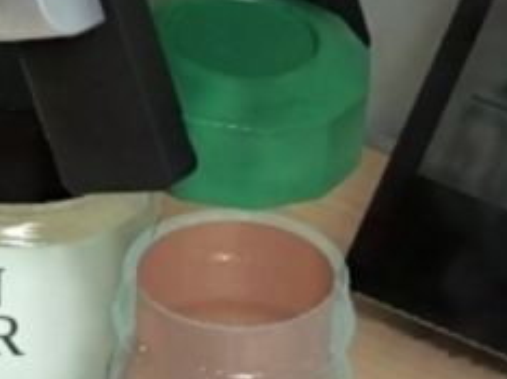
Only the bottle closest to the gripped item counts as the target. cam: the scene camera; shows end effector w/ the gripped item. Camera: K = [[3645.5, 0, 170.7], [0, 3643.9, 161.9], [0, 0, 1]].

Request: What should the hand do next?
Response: Tilt the gripped item's top 5° to the left and 2° further from the camera, pivoting on its leading end. Move the gripped item 2.1 mm to the right and 1.1 mm further from the camera. Then push it straight on.
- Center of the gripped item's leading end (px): (227, 131)
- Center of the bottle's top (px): (235, 268)
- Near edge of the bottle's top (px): (233, 333)
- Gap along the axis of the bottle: 25.2 mm
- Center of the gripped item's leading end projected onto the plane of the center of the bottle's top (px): (221, 271)
